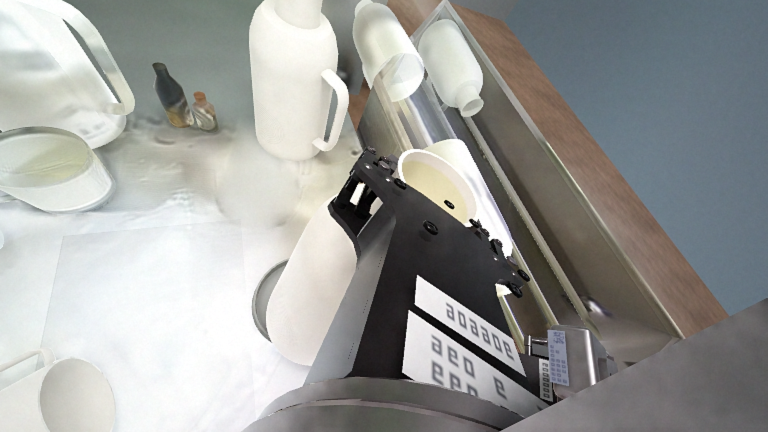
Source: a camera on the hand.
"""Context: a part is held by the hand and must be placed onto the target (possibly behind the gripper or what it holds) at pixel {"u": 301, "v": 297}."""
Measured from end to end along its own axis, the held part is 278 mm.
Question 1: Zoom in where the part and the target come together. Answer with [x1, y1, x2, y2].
[190, 132, 490, 432]
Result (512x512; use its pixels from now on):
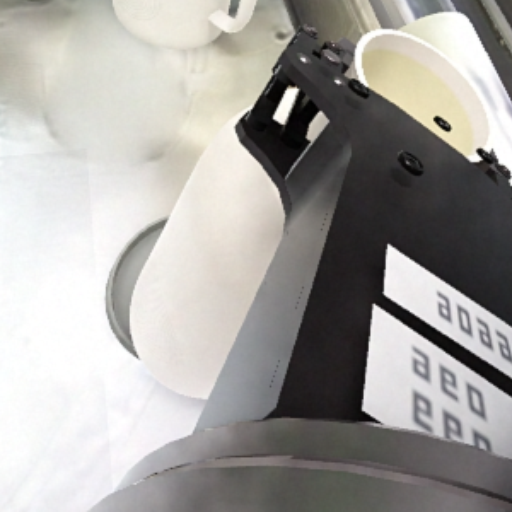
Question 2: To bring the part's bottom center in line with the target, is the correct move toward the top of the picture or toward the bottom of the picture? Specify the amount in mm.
up, 20.7 mm
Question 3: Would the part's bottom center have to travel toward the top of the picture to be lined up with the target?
yes
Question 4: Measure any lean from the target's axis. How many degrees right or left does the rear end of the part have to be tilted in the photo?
7° left.
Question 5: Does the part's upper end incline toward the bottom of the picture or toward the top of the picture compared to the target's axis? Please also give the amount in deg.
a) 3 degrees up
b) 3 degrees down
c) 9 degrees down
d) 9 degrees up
d
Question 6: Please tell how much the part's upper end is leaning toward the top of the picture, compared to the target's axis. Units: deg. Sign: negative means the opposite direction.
9
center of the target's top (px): [189, 281]
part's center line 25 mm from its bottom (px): [226, 297]
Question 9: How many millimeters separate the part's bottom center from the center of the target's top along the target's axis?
Hard to tell when looking along the axis: about 3 to 44 mm. A look from the side would help.
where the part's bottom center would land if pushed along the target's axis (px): [214, 308]
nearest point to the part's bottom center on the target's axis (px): [191, 278]
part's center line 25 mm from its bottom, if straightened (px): [221, 302]
